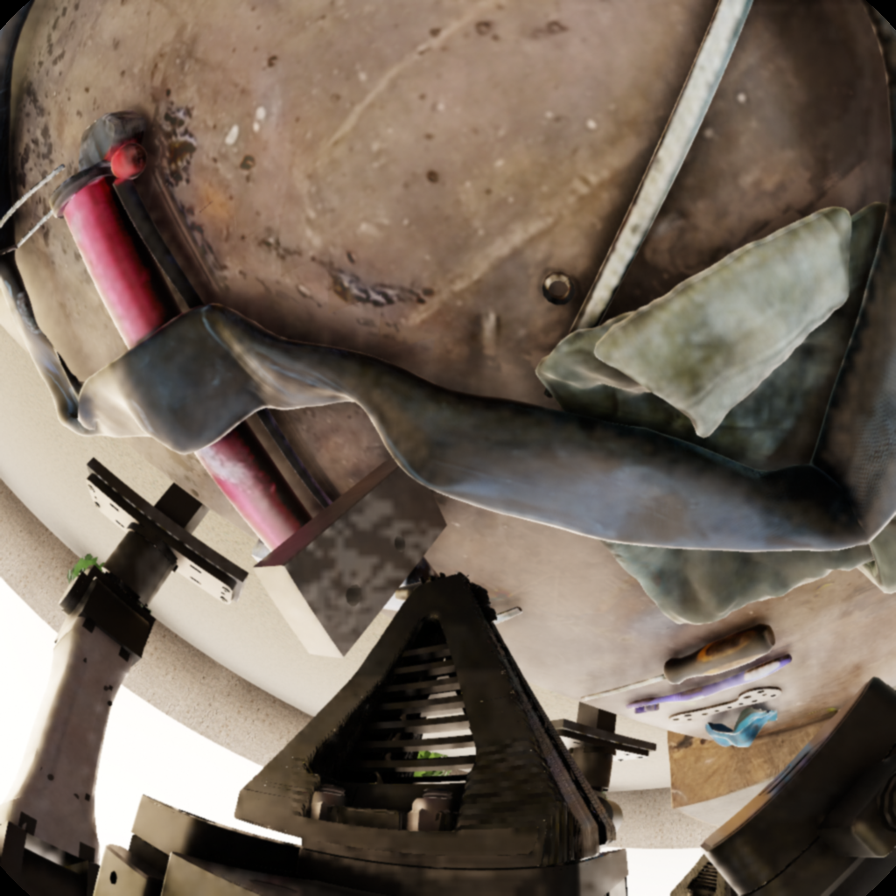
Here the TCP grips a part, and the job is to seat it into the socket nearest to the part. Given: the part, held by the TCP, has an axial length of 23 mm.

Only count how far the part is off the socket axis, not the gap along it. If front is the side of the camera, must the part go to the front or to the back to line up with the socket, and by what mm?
To the back, 3 mm.
